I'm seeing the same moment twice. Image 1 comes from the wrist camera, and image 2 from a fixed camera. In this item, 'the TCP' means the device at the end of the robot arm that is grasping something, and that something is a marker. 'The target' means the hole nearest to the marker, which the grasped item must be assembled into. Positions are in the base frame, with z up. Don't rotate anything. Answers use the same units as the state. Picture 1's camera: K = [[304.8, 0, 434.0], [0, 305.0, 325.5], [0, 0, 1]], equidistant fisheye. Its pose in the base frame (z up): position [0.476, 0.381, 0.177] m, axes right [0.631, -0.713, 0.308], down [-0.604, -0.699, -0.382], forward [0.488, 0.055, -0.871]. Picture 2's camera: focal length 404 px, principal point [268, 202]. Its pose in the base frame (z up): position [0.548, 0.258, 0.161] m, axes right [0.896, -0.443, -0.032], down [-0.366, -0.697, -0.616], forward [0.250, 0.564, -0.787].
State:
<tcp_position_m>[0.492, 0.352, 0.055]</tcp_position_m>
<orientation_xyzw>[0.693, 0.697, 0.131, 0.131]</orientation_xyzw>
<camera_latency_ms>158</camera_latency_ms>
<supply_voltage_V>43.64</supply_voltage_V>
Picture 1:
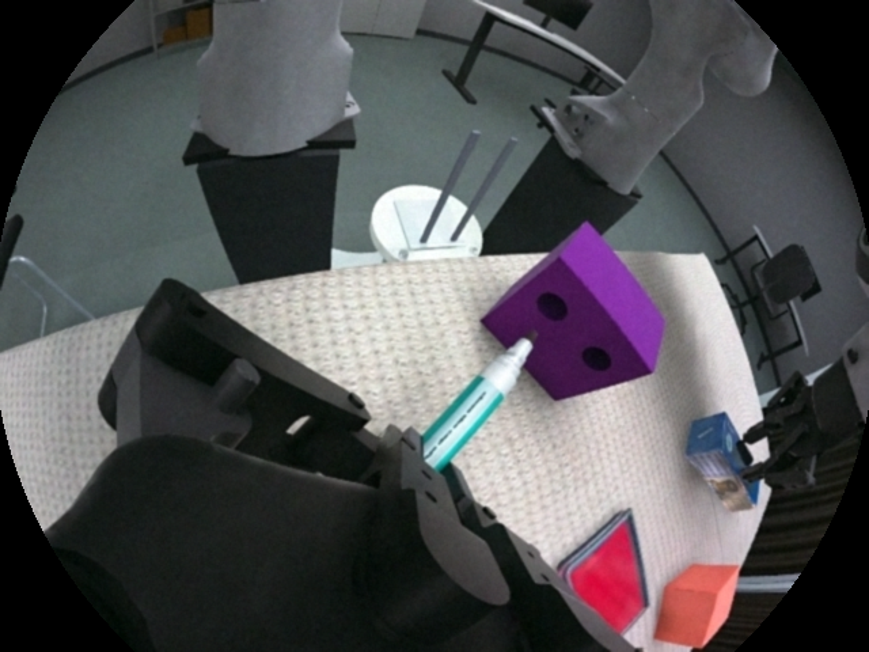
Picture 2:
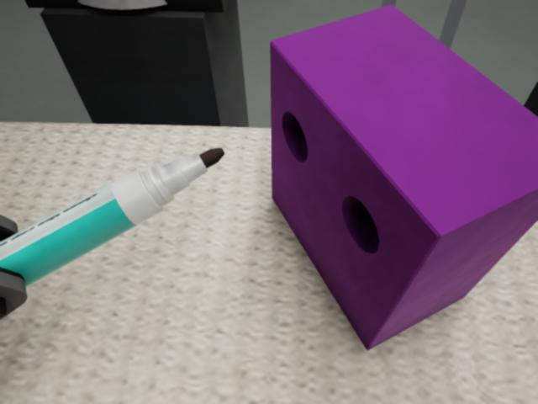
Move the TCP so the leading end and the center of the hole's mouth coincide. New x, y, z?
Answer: [0.518, 0.351, 0.050]
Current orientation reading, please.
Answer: [0.693, 0.697, 0.131, 0.131]
